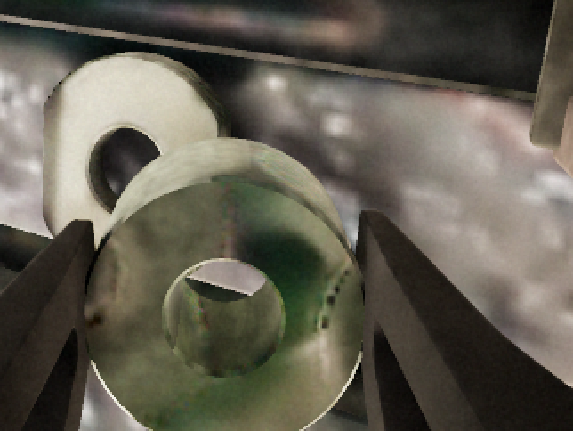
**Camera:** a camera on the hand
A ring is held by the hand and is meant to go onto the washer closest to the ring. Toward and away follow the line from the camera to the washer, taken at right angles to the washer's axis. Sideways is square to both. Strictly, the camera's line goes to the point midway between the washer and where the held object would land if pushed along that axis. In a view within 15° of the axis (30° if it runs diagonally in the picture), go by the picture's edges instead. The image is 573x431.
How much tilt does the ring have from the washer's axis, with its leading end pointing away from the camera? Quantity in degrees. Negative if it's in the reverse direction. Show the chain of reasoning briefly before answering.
Leading end at (225, 254)
20 mm back along its center line: (223, 315)
If it were straight, that would be at (174, 299)
The difference has a component of 30.1 px nearer to the camera
At about 6.16 px/mm, that's 30.1 / 6.16 = 4.9 mm
Its rear end leans asin(4.9 / 20) = 14° that way, so its leading end points further from the camera
Answer: 14

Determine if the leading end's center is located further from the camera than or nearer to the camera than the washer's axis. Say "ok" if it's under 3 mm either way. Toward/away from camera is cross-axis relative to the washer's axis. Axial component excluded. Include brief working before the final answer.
Leading end at (225, 254), washer at (125, 171)
Gap along the axis ≈ 12.0 mm
Pushed straight on, it lands at (248, 233)
Its miss has a component of 77.2 px nearer to the camera
Scale that way ≈ 4.68 px/mm
Offset = 77.2 / 4.68 = 16.5 mm
Answer: nearer

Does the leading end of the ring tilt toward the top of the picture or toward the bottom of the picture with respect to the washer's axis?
up

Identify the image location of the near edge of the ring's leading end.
(323, 185)

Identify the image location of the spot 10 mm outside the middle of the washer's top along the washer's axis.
(98, 183)

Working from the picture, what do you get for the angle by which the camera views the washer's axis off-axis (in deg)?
32°
